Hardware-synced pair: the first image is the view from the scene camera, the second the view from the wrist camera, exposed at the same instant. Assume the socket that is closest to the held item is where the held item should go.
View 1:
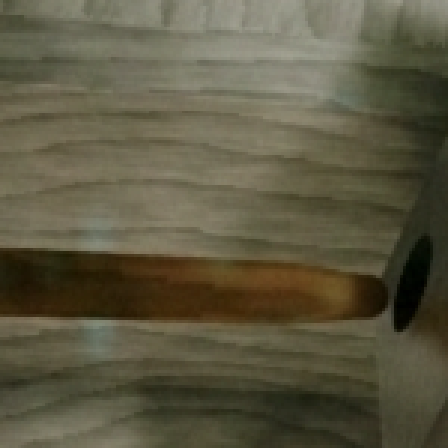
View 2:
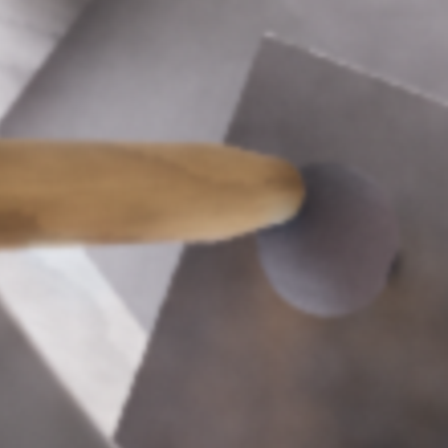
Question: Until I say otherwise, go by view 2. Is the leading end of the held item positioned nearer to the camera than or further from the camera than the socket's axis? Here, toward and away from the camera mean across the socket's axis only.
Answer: Further

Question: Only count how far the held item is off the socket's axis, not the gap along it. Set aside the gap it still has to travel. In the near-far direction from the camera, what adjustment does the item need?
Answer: Move it nearer the camera.

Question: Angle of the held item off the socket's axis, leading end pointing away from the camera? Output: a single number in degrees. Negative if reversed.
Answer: -9

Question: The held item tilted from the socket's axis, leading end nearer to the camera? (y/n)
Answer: Yes

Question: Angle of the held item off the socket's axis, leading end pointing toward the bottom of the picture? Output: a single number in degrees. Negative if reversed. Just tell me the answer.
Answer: -12

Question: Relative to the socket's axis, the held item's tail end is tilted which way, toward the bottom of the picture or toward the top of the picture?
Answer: Down

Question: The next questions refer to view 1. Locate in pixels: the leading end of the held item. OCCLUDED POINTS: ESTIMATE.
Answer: (388,297)

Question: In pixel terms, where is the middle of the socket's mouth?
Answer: (412,282)

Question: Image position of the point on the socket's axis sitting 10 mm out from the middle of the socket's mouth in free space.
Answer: (291,245)

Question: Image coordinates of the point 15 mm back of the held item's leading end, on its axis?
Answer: (201,289)

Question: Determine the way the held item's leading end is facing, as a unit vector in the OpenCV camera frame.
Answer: [0.92, 0.06, 0.39]

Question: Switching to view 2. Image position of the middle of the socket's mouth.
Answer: (327,237)

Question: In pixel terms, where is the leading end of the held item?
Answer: (286,190)

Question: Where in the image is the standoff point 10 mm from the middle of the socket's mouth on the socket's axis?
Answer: (279,216)

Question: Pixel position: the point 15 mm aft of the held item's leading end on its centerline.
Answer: (148,192)

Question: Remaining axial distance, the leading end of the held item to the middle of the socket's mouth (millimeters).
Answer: 0.8 mm

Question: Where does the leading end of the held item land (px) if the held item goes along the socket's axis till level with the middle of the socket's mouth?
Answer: (290,191)

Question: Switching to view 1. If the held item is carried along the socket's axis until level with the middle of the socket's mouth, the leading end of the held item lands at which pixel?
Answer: (397,300)

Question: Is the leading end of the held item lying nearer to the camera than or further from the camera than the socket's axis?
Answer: Further
